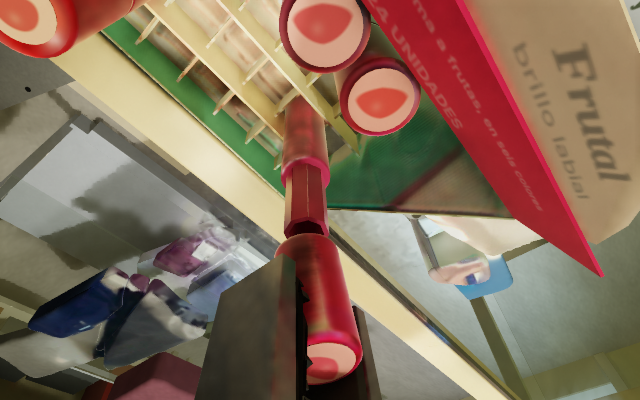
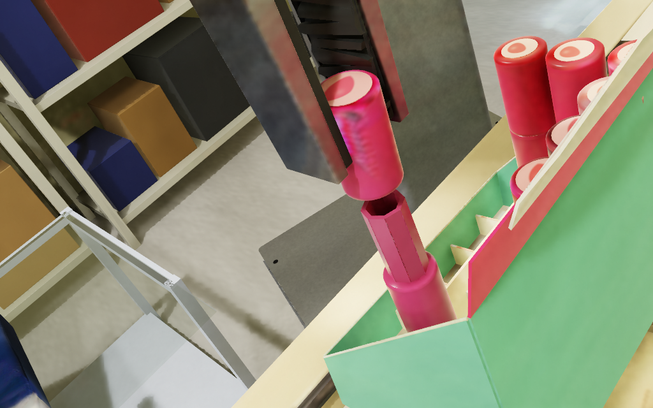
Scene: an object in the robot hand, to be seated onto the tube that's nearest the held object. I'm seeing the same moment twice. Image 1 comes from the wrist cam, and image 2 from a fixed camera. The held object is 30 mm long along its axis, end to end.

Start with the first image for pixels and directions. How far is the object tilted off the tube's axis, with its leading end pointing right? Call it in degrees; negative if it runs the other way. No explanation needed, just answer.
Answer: -5
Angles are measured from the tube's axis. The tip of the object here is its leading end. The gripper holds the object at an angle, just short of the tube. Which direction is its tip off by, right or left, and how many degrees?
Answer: Left, 5 degrees
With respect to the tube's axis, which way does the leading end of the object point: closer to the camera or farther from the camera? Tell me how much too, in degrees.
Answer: 4 degrees farther
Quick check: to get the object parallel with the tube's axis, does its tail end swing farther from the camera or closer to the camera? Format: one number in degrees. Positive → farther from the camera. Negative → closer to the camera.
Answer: 4
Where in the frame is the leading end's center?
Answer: (306, 256)
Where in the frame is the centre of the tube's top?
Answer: (306, 233)
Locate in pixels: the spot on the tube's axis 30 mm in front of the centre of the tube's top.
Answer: (308, 329)
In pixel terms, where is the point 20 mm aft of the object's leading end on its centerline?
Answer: (315, 320)
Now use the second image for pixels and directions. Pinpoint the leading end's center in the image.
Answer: (373, 179)
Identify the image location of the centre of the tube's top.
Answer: (382, 204)
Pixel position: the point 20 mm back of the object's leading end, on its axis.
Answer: (354, 121)
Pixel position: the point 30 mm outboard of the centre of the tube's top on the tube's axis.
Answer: (346, 117)
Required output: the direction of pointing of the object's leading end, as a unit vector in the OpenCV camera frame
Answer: [0.28, 0.70, 0.66]
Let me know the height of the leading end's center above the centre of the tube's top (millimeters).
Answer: 8.9
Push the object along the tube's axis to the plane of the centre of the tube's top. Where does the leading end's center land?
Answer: (382, 203)
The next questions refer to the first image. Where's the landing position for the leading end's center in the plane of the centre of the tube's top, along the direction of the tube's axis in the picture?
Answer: (305, 233)
